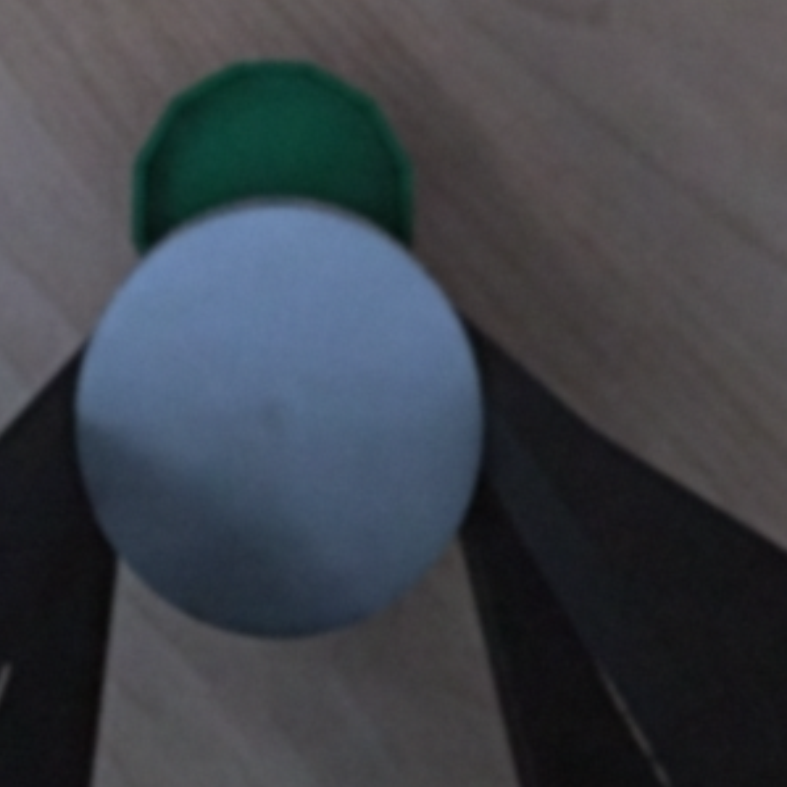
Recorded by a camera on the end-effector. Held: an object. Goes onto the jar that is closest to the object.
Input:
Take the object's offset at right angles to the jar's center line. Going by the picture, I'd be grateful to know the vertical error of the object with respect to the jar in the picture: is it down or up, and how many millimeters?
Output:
Down, 19 mm
